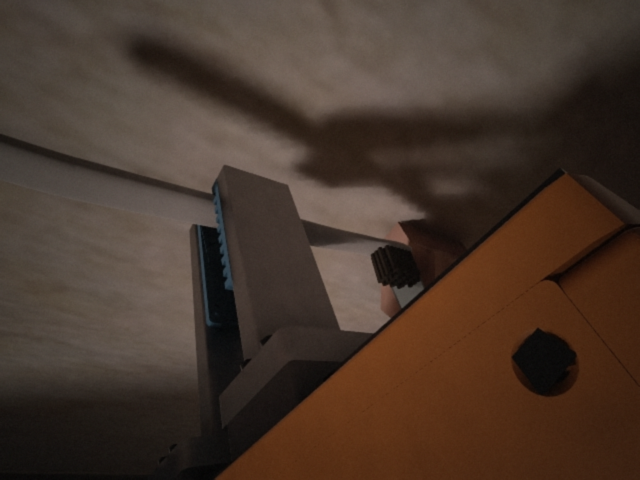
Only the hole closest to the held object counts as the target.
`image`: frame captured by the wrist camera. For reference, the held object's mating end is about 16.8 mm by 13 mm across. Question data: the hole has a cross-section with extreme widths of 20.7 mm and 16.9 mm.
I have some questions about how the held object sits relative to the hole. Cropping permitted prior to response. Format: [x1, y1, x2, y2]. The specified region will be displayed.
[280, 140, 530, 390]
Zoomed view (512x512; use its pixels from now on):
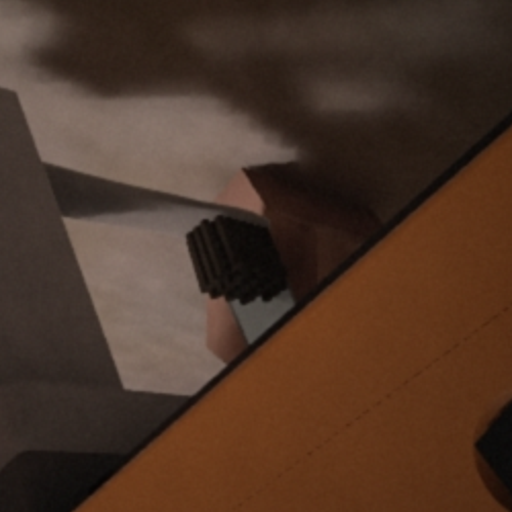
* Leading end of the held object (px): [270, 263]
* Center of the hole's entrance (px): [258, 293]
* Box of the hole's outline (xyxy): [222, 236, 298, 353]
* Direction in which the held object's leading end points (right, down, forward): [0.81, 0.20, 0.55]
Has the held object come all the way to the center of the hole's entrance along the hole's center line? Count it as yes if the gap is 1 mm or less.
No
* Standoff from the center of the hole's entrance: 4.4 mm
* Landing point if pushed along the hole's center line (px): [285, 266]
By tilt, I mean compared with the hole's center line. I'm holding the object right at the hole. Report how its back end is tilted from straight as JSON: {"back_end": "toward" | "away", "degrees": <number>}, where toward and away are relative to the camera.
{"back_end": "toward", "degrees": 5.7}
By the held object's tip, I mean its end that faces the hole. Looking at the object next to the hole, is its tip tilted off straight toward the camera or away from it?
Its tip is tilted off away from the camera.
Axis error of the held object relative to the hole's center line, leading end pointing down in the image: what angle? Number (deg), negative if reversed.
-0.8
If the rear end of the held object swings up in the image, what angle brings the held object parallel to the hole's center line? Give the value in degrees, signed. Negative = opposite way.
0.8
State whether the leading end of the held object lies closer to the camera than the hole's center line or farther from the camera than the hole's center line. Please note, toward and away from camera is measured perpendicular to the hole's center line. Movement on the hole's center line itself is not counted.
Closer
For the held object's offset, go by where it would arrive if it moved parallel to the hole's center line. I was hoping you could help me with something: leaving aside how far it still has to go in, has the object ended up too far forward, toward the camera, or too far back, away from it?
forward
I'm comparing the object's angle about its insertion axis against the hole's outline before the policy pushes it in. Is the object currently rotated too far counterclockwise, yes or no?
No.
